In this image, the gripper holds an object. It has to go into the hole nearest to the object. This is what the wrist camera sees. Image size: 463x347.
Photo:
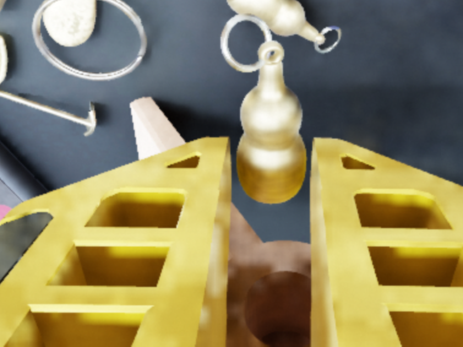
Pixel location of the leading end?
[271, 184]
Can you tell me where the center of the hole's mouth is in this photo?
[286, 307]
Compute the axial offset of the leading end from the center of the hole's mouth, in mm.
22.3
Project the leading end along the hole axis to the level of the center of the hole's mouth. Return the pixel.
[271, 270]
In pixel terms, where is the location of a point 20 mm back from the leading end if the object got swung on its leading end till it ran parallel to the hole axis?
[271, 86]
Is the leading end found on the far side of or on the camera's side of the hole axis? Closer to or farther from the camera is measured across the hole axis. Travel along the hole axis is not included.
far side
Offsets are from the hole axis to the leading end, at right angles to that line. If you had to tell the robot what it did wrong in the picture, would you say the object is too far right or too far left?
I'd say it's too far left.
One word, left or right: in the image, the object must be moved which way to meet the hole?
right
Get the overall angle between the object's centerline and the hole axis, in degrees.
1
